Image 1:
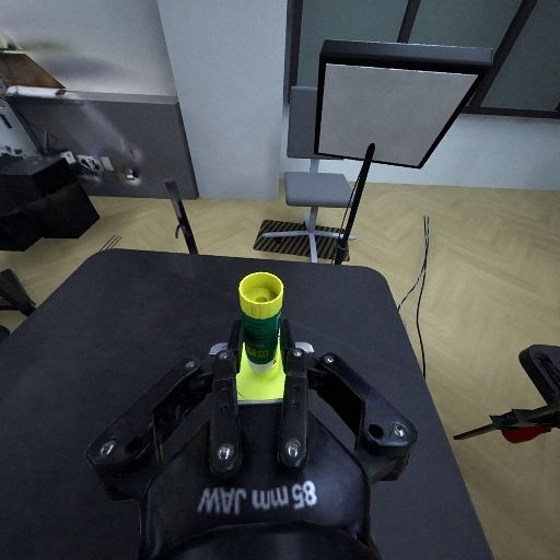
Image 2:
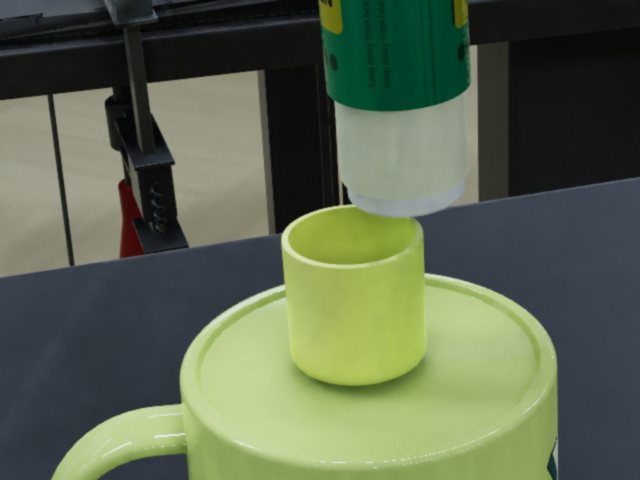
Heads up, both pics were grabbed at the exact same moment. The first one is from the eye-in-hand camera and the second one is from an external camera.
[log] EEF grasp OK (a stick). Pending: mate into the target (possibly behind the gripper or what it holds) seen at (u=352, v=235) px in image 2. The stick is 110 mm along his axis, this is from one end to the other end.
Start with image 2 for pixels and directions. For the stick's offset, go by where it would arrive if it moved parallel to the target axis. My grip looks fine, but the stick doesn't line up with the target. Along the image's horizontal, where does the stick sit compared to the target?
To the right of it.
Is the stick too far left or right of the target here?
right
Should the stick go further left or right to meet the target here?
left
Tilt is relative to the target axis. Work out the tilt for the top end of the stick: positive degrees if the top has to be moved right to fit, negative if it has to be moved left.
+2°
